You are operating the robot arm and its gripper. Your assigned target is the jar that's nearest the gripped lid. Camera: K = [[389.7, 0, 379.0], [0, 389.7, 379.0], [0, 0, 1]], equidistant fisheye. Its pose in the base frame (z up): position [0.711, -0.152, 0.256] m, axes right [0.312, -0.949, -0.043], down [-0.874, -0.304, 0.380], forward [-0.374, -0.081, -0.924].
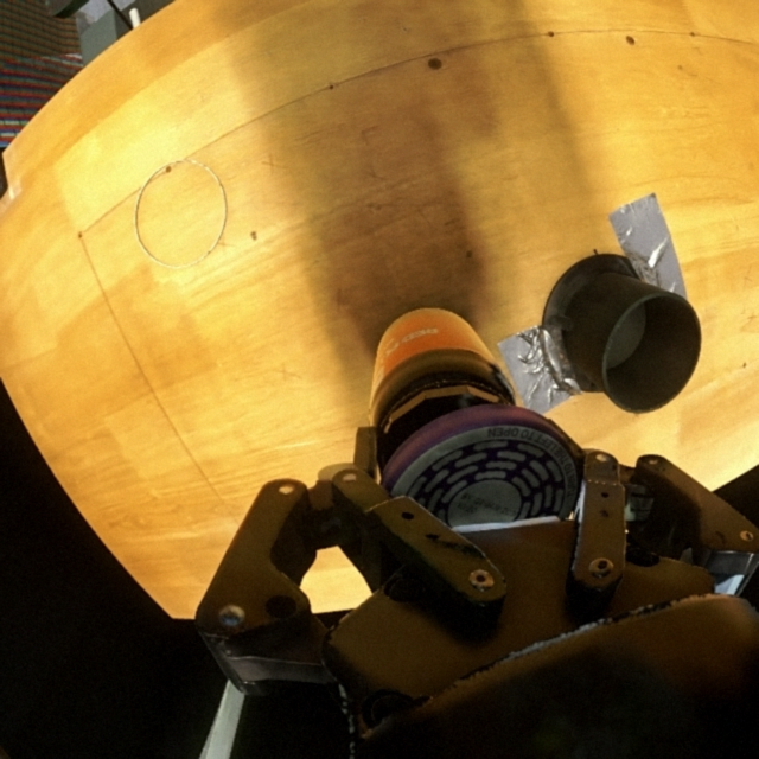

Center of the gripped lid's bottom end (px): (479, 495)
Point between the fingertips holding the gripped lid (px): (452, 436)
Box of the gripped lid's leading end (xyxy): [377, 403, 572, 563]
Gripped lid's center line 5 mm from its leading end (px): (483, 504)
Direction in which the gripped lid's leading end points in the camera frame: [-0.01, -0.37, 0.93]
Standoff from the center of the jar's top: 26.9 mm
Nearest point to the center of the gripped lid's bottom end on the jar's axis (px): (463, 507)
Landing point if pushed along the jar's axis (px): (467, 451)
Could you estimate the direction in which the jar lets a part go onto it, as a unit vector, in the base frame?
[0.00, 0.00, -1.00]
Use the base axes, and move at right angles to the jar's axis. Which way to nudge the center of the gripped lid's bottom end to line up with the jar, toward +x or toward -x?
-x
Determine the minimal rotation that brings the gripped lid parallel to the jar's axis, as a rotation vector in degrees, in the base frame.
[-3, -2, 0]
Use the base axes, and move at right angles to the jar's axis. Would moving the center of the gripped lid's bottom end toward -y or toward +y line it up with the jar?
+y
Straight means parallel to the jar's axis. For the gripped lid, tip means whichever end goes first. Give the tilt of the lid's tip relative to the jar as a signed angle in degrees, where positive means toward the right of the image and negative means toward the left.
-3°
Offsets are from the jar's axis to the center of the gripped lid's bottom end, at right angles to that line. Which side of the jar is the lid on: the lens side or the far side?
the lens side
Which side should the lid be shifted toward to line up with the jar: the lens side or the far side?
the far side
